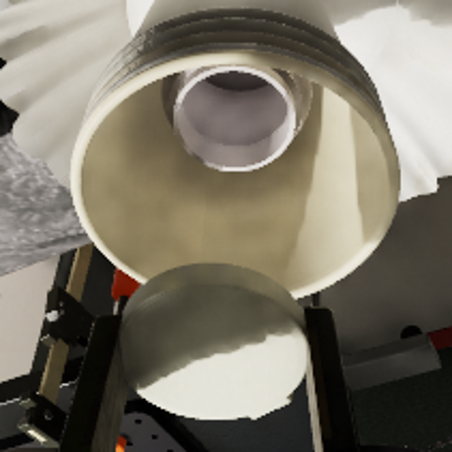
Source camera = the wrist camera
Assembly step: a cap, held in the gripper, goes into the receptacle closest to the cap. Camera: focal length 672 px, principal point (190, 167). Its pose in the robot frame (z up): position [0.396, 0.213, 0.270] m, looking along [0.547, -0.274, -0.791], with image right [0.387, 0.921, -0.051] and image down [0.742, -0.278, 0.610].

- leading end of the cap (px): (212, 333)
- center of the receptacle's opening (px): (232, 198)
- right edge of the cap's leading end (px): (306, 335)
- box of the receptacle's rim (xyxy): [81, 64, 386, 300]
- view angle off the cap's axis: 46°
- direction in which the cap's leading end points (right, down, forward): [0.05, -0.53, 0.85]
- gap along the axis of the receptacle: 33.9 mm
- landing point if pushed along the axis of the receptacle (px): (215, 233)
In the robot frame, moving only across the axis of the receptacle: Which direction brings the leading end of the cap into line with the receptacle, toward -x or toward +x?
-x
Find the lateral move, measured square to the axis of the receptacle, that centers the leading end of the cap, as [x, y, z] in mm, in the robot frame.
[-10.0, 8.5, 0.0]
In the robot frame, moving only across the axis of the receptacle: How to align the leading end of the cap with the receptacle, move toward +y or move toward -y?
+y
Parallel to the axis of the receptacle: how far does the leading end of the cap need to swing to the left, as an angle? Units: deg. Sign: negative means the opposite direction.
0
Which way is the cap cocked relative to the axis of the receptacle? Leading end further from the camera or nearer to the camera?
further
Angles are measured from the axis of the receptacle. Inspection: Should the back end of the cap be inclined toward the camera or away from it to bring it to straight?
The back end should be inclined 6° away from the camera.
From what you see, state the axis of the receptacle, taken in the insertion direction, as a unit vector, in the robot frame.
[0.00, 0.00, -1.00]
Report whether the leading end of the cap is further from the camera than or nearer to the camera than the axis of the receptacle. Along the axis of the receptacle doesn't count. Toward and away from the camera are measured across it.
further
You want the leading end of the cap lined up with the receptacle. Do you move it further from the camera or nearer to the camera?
nearer
